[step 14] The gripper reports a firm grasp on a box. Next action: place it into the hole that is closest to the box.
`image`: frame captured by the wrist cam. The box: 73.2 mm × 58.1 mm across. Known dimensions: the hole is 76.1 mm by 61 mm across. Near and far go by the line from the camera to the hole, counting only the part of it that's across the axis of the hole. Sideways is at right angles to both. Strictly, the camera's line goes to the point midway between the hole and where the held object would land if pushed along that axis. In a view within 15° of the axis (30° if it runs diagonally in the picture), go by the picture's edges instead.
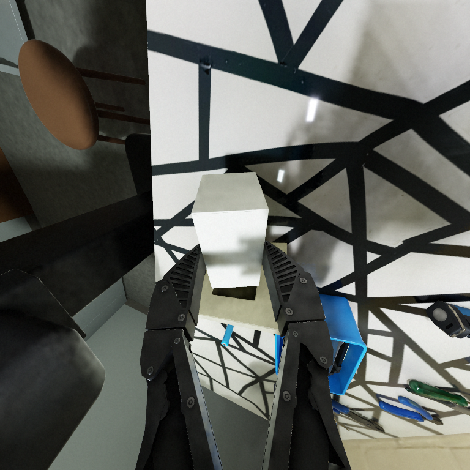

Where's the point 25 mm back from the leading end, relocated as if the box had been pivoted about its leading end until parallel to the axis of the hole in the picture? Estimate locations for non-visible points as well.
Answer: x=229, y=253
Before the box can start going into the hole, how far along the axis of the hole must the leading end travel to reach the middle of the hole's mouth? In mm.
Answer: Can't tell exactly at this size: probably 8 to 33 mm. A closer look would settle it.
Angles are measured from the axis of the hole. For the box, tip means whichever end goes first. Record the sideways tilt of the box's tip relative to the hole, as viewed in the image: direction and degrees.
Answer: Left, 13°
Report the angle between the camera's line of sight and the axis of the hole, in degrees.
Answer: 31
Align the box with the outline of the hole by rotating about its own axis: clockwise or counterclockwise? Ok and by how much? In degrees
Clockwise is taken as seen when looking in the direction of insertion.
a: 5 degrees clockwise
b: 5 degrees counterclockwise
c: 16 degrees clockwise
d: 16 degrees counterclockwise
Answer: c
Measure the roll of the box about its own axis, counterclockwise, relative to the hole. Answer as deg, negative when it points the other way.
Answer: 16
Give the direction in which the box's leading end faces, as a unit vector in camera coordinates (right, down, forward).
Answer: [0.04, 0.73, 0.68]
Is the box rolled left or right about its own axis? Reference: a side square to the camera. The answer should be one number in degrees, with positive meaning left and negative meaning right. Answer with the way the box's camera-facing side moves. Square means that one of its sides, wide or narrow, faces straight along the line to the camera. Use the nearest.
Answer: 1
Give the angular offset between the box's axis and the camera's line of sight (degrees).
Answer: 37
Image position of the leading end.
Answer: x=234, y=263
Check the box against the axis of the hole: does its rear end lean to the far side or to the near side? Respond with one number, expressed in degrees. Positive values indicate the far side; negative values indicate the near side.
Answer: 1
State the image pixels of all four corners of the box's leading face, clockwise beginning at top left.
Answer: x=215, y=245, x=252, y=243, x=259, y=286, x=211, y=288
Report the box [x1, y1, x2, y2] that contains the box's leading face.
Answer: [211, 243, 259, 288]
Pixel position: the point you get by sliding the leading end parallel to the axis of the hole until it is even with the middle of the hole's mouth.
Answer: x=237, y=270
